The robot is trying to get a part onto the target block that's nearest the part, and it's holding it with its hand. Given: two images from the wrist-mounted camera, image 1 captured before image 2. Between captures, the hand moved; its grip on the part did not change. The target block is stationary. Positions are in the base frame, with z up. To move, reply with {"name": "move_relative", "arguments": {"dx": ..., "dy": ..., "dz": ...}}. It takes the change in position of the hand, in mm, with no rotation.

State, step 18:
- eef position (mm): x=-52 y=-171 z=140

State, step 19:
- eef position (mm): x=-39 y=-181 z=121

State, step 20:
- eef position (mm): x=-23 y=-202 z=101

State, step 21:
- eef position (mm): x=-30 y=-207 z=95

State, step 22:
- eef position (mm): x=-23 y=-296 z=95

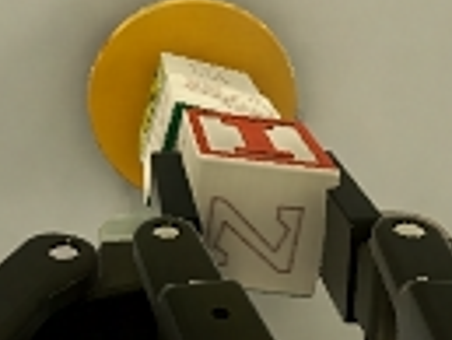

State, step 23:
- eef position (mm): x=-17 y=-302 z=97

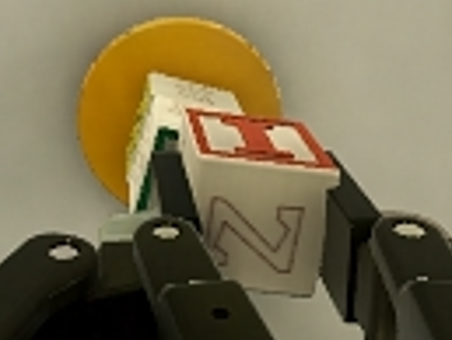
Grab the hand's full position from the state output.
x=-17 y=-302 z=97
